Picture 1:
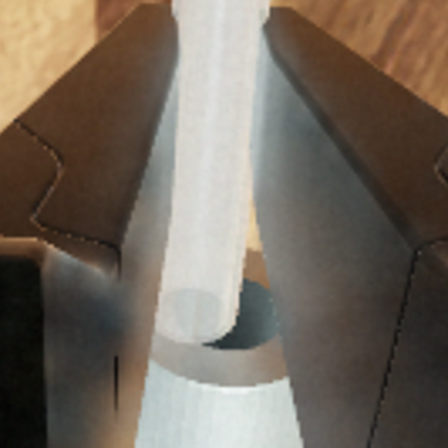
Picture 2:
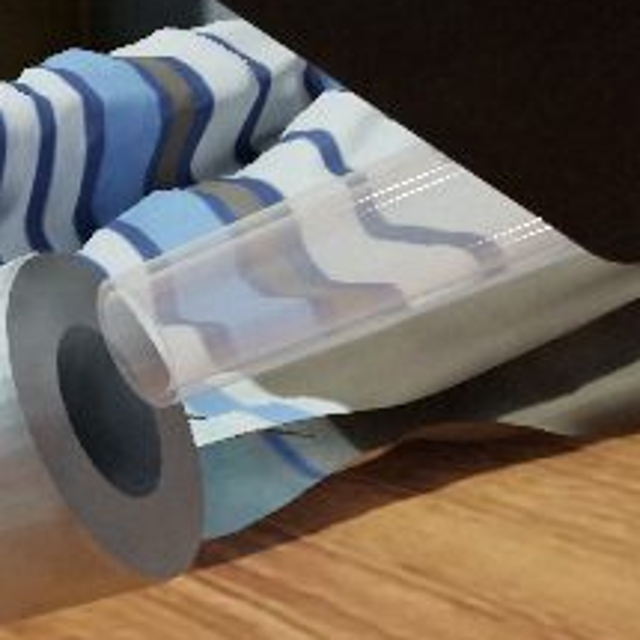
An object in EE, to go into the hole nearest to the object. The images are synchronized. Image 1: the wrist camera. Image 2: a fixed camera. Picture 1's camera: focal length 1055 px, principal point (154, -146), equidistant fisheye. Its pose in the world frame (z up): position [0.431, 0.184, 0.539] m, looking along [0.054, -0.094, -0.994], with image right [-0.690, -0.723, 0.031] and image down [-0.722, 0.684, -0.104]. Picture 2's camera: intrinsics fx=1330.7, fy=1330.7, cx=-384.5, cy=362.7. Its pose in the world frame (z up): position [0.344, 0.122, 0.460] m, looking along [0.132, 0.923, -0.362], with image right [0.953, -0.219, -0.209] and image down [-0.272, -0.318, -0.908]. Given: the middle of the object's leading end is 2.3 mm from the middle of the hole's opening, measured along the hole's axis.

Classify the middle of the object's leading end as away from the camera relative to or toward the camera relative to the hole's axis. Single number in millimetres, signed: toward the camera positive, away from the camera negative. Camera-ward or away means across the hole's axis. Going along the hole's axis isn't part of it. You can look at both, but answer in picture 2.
-3.8
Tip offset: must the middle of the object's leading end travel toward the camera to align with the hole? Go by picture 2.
Yes
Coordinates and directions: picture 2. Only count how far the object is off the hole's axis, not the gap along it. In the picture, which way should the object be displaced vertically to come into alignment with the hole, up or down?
Down
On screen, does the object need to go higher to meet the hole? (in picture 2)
No
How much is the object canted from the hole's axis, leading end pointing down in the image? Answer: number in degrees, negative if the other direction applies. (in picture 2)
0
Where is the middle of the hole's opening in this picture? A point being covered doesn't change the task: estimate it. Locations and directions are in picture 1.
(228, 311)
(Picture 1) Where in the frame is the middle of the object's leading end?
(191, 312)
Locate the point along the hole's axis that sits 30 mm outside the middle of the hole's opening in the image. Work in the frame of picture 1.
(254, 109)
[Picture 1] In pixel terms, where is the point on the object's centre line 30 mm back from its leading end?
(212, 104)
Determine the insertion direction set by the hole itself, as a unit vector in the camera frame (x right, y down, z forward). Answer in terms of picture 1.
[-0.06, 0.94, 0.33]
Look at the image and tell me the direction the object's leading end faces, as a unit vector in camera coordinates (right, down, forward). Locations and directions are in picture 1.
[-0.05, 0.94, 0.34]
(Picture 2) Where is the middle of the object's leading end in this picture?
(137, 342)
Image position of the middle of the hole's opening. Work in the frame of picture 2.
(110, 409)
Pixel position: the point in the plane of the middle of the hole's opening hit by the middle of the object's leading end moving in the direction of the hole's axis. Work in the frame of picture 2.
(109, 353)
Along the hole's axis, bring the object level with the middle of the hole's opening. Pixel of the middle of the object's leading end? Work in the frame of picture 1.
(190, 326)
